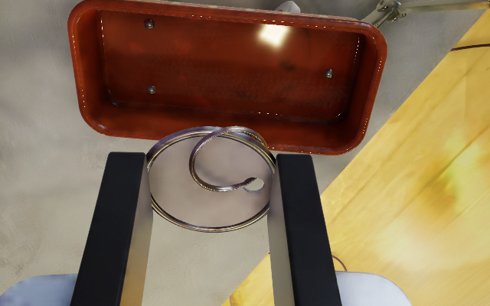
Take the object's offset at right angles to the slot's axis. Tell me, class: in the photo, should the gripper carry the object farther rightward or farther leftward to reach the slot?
It should carry it farther leftward.

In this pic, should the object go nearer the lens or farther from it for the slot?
Farther

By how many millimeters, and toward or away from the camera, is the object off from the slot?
8.3 mm toward the camera.

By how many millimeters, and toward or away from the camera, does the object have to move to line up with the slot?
8.3 mm away from the camera.

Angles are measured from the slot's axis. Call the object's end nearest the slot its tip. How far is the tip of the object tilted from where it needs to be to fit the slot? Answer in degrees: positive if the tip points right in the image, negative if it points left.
-5.4°

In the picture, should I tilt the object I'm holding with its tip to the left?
No

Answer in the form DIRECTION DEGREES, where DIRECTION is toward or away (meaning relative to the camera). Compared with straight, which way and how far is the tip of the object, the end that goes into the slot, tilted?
toward 5.7

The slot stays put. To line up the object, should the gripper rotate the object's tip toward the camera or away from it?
Rotate the tip 5.7° away from the camera.
